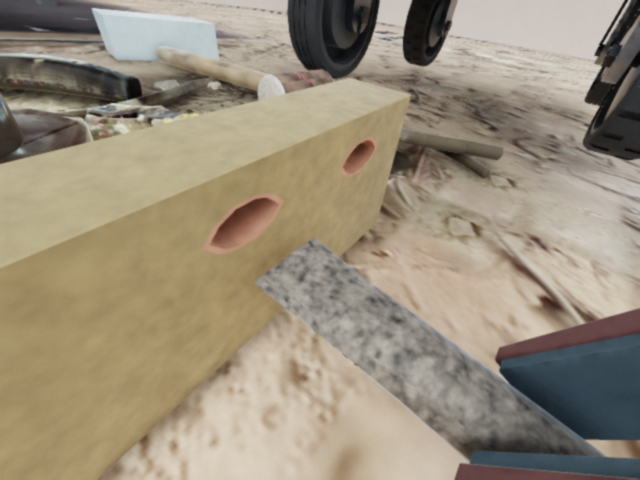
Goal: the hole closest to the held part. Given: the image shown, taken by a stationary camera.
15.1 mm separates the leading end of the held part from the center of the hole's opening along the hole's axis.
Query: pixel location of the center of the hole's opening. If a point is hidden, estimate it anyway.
[247, 222]
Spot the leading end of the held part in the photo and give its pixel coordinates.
[287, 258]
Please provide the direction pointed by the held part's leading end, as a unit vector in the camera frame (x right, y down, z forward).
[-0.76, -0.57, 0.32]
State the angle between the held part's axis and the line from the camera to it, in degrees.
69 deg
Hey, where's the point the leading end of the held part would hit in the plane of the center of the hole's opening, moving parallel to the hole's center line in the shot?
[247, 233]
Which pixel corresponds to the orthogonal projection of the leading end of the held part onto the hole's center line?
[287, 246]
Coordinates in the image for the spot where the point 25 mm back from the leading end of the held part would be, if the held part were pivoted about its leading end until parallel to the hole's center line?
[366, 307]
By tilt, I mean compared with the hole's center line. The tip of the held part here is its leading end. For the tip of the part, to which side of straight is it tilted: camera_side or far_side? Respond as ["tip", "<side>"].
["tip", "camera_side"]
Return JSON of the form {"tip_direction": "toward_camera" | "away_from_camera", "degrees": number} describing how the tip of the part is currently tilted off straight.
{"tip_direction": "toward_camera", "degrees": 6}
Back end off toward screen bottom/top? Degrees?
Toward screen bottom, 7°
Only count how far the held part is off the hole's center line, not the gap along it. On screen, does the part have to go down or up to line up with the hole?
Up
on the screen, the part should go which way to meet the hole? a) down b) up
b
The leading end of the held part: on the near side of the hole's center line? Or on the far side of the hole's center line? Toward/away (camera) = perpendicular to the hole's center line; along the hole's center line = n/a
far side
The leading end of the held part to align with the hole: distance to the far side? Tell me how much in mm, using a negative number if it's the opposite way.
-3.0
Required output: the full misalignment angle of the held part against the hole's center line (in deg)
9 deg
